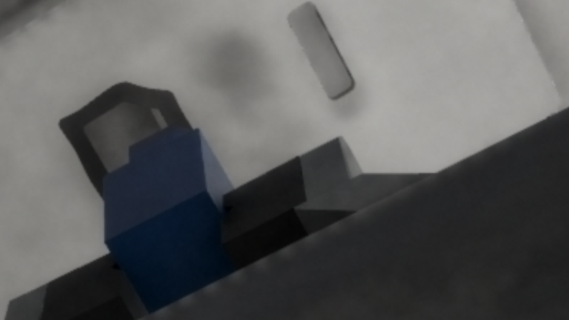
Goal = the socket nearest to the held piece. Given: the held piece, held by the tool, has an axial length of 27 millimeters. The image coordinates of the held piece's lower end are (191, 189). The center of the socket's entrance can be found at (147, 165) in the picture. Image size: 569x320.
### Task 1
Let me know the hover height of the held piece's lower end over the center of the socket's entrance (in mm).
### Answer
23.1
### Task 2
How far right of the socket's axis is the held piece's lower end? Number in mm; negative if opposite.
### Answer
-0.4
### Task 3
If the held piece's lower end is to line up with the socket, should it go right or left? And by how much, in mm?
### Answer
0.4 mm right
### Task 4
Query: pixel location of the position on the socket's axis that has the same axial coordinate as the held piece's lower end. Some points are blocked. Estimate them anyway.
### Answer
(195, 220)
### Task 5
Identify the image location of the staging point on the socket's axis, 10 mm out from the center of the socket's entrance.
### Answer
(167, 187)
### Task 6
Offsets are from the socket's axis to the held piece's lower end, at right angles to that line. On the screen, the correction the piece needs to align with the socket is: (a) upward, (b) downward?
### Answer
(b) downward
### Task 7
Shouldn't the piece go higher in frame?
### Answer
No
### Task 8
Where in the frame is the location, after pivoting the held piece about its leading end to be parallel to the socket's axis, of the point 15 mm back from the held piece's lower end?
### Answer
(228, 230)
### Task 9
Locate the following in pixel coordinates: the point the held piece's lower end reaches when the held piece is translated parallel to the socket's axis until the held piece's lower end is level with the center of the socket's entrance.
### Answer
(144, 136)
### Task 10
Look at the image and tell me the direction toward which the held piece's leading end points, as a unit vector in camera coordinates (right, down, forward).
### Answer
[-0.03, -0.32, 0.95]
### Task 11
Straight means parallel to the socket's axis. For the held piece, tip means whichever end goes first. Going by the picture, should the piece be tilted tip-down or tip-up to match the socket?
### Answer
tip-down
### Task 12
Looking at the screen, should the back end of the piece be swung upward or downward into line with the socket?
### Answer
upward
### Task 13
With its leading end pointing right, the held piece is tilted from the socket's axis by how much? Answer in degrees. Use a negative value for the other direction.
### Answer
13
